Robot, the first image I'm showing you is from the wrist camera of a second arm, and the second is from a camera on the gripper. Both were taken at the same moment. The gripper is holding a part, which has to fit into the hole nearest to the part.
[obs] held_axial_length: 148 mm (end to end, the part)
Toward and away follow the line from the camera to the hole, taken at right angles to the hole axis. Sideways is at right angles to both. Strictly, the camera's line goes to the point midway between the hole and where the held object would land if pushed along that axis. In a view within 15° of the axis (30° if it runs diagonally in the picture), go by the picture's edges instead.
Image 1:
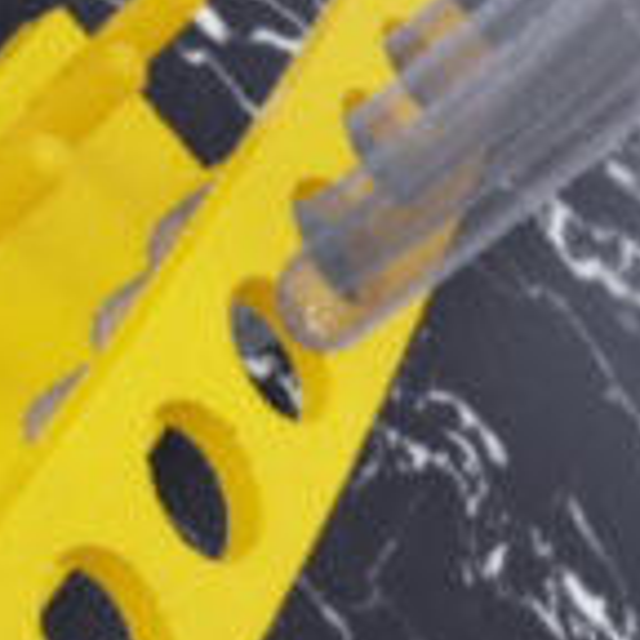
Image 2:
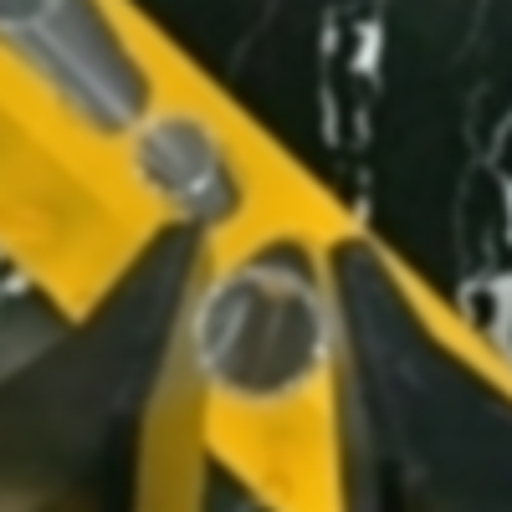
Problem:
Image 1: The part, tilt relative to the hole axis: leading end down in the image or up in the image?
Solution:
down
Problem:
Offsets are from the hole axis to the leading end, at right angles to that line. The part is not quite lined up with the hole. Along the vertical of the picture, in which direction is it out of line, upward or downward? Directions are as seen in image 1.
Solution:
Upward
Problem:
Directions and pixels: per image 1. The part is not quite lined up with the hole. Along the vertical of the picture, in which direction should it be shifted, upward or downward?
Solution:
Downward
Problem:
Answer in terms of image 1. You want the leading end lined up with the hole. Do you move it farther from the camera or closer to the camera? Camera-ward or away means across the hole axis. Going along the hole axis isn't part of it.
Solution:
closer
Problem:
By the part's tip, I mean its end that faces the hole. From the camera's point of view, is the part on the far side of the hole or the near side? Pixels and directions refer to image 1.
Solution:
The far side
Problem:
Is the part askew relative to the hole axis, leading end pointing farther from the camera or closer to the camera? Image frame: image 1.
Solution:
farther
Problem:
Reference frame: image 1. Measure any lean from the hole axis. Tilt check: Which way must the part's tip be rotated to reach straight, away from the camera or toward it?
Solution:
The tip must be rotated 2.5° toward the camera.
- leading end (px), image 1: [291, 323]
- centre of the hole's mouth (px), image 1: [282, 348]
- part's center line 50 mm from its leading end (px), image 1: [528, 133]
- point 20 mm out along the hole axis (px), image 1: [378, 284]
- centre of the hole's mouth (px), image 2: [297, 275]
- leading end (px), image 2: [283, 269]
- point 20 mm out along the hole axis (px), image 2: [298, 274]
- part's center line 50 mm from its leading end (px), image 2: [279, 282]
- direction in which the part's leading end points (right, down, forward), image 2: [-0.02, -0.03, 1.00]
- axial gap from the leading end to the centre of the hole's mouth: 1.7 mm
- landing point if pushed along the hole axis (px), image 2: [283, 269]
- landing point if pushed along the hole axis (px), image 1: [283, 328]
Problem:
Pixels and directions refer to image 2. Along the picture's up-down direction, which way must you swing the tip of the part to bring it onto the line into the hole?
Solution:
Downward
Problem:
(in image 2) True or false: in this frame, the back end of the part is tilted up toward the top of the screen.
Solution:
False
